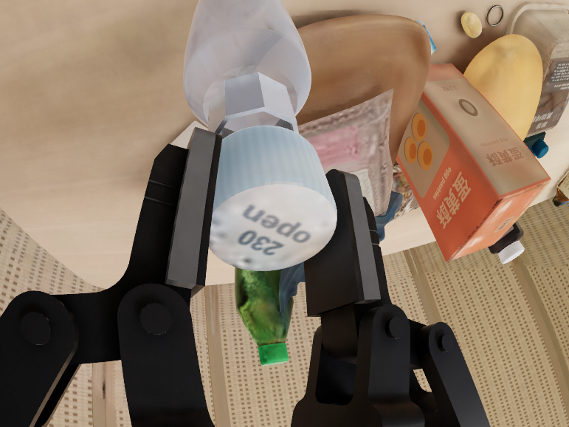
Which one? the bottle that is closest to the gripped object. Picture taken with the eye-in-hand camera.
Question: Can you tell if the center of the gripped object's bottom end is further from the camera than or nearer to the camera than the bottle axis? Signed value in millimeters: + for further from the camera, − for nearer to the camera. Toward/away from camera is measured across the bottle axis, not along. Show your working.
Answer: Leading end at x=261, y=175, bottle at x=255, y=145
Gap along the axis ≈ 8.9 mm
Pushed straight on, it lands at x=258, y=153
Its miss has a component of 8.4 px further from the camera
Scale that way ≈ 2.34 px/mm
Offset = 8.4 / 2.34 = 3.6 mm
So: +3.6
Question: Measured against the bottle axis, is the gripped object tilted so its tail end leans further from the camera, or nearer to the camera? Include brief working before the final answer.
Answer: If it were straight, the gripped object would be seen about 50° from end-on
It's seen about 39° from end-on
Its tail end leans 50 - 39 = 11° nearer to the camera, so its leading end points further from the camera
So: Nearer
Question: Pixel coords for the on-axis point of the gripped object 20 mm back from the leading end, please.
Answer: x=270, y=227
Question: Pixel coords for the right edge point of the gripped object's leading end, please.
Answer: x=319, y=165
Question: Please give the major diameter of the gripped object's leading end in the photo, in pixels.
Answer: 117 px
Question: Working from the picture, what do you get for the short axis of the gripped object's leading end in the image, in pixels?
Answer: 91 px
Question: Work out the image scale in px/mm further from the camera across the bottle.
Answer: 2.4
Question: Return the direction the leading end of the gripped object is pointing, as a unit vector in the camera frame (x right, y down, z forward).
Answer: [-0.16, -0.55, 0.82]
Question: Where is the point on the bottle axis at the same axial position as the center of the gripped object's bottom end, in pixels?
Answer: x=259, y=167
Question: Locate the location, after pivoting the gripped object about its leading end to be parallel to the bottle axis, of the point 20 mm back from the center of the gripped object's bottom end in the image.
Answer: x=271, y=235
